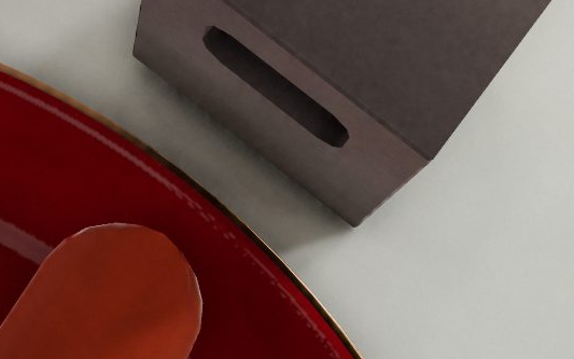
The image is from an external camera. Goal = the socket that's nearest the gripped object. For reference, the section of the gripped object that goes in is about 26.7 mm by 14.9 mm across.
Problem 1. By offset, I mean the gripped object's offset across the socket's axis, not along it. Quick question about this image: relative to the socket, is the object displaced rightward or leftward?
It's displaced rightward.
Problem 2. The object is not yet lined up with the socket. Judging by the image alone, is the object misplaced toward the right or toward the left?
Toward the right
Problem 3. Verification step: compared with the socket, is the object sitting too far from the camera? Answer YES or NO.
YES
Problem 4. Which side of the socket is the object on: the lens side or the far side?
the far side
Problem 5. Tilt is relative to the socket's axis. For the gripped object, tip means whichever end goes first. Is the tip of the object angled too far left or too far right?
Too far left
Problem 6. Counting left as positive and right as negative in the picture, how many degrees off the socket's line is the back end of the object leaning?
-4°
